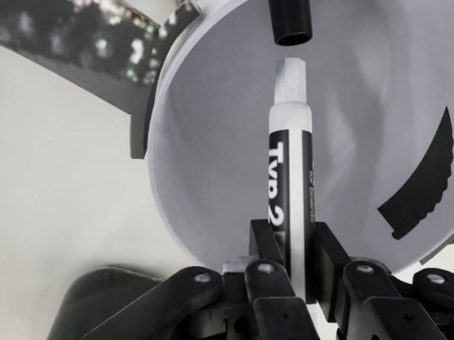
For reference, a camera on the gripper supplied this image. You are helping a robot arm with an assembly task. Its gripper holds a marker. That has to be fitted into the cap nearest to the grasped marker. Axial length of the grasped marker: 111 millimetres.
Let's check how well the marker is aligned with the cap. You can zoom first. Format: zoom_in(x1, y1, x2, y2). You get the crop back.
zoom_in(200, 0, 390, 190)
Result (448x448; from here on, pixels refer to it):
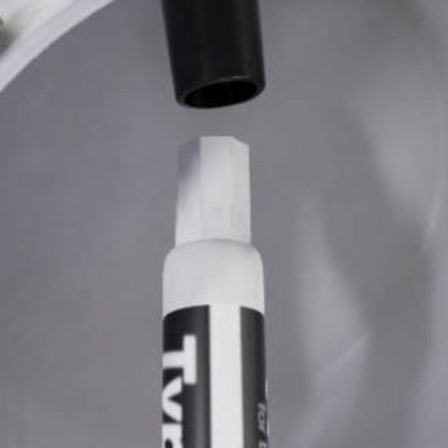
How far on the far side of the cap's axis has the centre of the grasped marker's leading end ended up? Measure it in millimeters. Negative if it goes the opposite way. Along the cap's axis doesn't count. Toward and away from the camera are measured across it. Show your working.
Leading end at (211, 152), cap at (220, 94)
Gap along the axis ≈ 11.3 mm
Pushed straight in, it lands at (204, 89)
Its miss has a component of 7.8 px towards the camera
Scale that way ≈ 1.92 px/mm
Offset = 7.8 / 1.92 = 4.1 mm
=> -4.1
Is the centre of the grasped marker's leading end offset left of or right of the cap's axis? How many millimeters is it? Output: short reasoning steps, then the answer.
Leading end at (211, 152), cap at (220, 94)
Gap along the axis ≈ 11.3 mm
Pushed straight in, it lands at (204, 89)
Its miss has a component of 15.6 px left
Scale that way ≈ 5.74 px/mm
Offset = 15.6 / 5.74 = 2.7 mm
=> 2.7 mm left
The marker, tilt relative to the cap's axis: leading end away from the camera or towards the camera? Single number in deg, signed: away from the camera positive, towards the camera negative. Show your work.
If it were straight, the marker would be seen about 74° from end-on
It's seen about 64° from end-on
Its rear end leans 74 - 64 = 10° towards the camera, so its leading end points away from the camera
=> +10
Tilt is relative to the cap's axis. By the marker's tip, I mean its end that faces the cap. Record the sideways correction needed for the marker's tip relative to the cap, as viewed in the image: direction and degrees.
Left, 5°
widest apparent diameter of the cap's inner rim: 75 px
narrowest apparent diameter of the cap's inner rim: 25 px
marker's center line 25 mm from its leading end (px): (213, 288)
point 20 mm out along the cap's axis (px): (232, 204)
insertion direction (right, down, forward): [-0.10, -0.99, 0.05]
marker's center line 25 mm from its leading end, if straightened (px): (227, 293)
